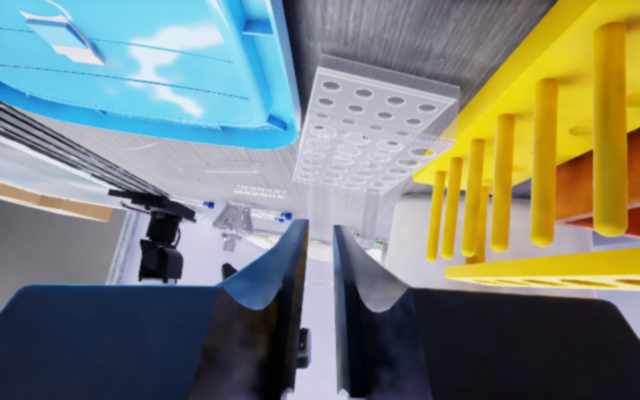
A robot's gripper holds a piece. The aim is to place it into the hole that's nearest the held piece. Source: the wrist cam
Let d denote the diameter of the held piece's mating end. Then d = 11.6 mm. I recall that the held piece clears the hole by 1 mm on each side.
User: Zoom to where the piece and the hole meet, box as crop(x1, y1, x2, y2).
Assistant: crop(260, 100, 370, 210)
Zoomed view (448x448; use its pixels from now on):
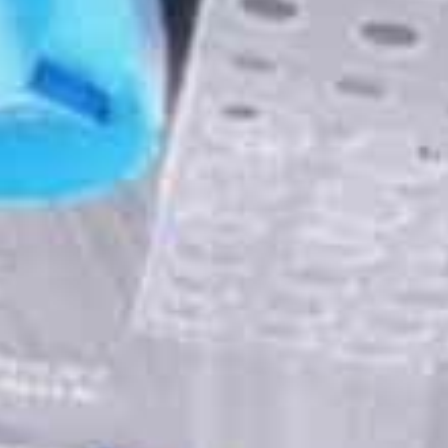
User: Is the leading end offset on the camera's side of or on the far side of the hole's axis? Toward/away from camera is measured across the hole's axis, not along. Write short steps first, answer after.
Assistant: Leading end at (254, 134), hole at (256, 131)
Gap along the axis ≈ 3.0 mm
Pushed straight in, it lands at (258, 111)
Its miss has a component of 19.2 px towards the camera
Scale that way ≈ 3.2 px/mm
Offset = 19.2 / 3.2 = 6.0 mm
So: camera's side
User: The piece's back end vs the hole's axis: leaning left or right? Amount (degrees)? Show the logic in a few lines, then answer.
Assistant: Leading end at (254, 134)
30 mm back along its center line: (250, 337)
If it were straight, that would be at (214, 360)
The difference has a component of 30.4 px right
At about 8.38 px/mm, that's 30.4 / 8.38 = 3.6 mm
Its back end leans asin(3.6 / 30) = 7° that way, so its leading end points left
So: right, 7°
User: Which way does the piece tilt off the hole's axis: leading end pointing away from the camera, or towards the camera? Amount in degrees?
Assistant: away, 16°
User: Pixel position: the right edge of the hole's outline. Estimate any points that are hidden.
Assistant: (308, 140)
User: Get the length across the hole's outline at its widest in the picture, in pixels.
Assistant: 104 px
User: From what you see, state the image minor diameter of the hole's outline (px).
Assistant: 42 px
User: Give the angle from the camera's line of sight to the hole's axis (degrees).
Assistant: 66°
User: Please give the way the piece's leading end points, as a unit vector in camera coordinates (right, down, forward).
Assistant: [0.02, -0.88, 0.47]
